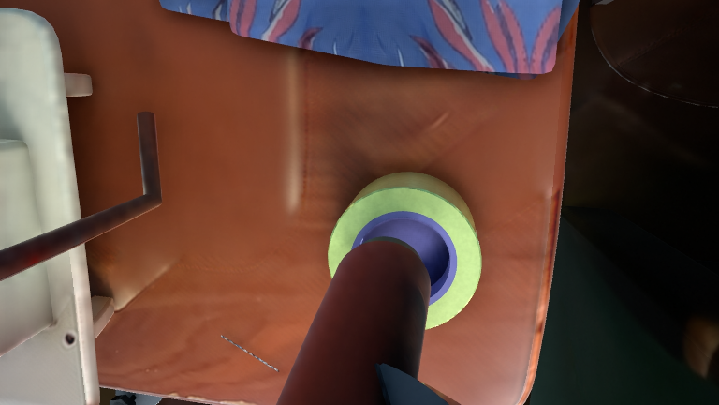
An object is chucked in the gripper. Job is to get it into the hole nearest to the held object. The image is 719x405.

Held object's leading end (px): (385, 274)
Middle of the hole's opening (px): (402, 262)
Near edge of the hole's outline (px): (413, 218)
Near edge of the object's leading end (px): (394, 237)
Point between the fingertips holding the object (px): (327, 389)
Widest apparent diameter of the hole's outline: 94 px
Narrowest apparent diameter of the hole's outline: 87 px
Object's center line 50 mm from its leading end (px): (366, 335)
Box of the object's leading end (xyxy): [346, 236, 425, 311]
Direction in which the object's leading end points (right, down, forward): [0.17, -0.21, 0.96]
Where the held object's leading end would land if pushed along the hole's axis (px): (388, 263)
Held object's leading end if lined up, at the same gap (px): (400, 272)
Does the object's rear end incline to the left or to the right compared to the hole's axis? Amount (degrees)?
0 degrees
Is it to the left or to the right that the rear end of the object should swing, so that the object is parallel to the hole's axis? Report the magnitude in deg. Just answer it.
0 degrees
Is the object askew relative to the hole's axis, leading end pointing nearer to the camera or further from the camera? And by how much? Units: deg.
Further, 1 degree
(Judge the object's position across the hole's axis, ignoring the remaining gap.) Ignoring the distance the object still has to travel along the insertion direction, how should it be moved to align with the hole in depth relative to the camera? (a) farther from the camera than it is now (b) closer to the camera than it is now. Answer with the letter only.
b
